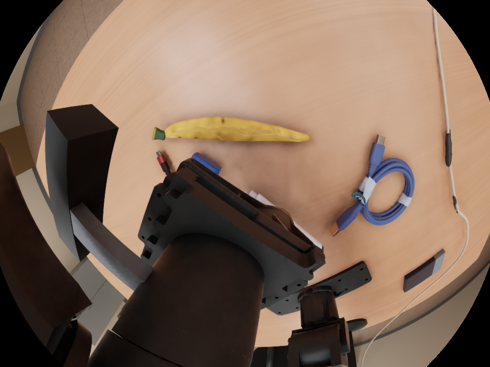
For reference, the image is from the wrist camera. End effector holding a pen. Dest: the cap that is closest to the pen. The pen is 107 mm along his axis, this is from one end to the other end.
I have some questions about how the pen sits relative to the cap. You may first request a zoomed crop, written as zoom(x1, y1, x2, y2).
zoom(190, 130, 290, 230)
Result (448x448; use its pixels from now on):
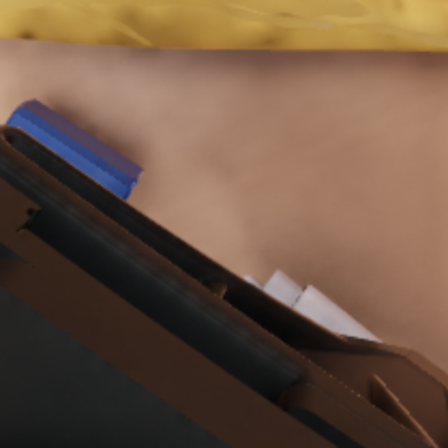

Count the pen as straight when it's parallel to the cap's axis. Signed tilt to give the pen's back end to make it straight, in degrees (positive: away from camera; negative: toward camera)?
+8°

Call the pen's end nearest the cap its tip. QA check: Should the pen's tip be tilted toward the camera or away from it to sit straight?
The tip should be tilted 8° toward the camera.

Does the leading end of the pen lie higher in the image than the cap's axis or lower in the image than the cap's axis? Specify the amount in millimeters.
0.2 mm higher

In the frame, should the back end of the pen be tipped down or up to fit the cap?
up

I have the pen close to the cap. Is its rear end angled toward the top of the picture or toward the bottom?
Bottom
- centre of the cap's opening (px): [123, 201]
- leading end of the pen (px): [240, 278]
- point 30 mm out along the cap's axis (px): [231, 273]
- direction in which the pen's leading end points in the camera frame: [-0.78, -0.63, 0.04]
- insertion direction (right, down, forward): [-0.83, -0.55, -0.11]
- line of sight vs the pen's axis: 89 degrees
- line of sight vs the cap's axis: 87 degrees
